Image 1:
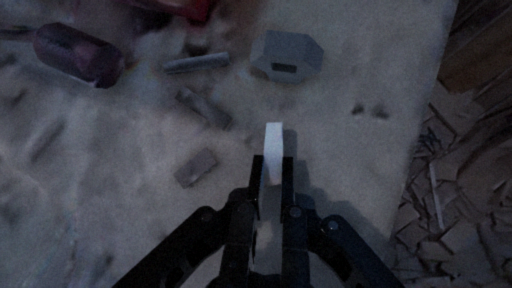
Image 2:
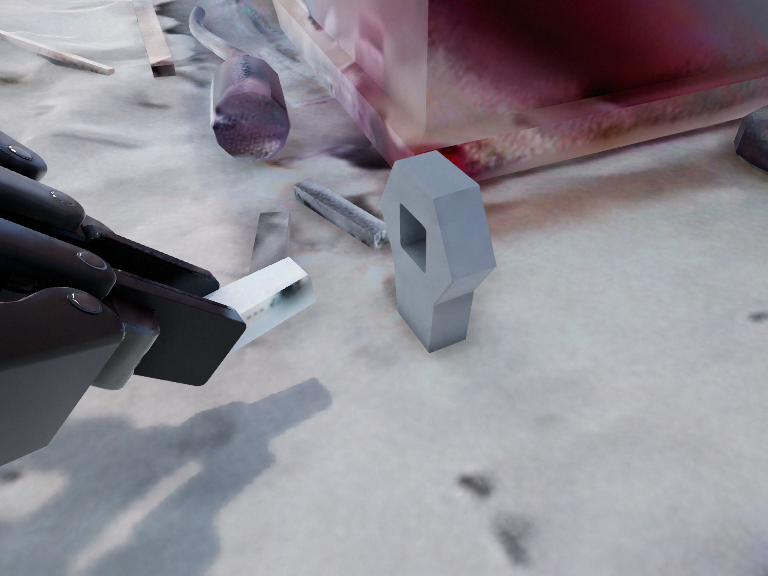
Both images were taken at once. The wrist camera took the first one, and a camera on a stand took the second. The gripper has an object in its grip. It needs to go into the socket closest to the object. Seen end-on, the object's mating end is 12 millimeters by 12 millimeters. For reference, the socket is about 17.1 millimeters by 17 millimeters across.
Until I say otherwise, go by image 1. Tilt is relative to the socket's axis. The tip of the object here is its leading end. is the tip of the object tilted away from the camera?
no
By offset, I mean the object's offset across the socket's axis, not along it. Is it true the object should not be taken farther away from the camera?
Yes
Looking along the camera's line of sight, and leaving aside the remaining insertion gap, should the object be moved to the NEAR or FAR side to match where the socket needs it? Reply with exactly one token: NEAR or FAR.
NEAR
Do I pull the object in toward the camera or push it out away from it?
Pull it in toward the camera, 1.9 mm.
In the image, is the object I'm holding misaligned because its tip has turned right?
No
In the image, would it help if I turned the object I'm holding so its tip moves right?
Yes
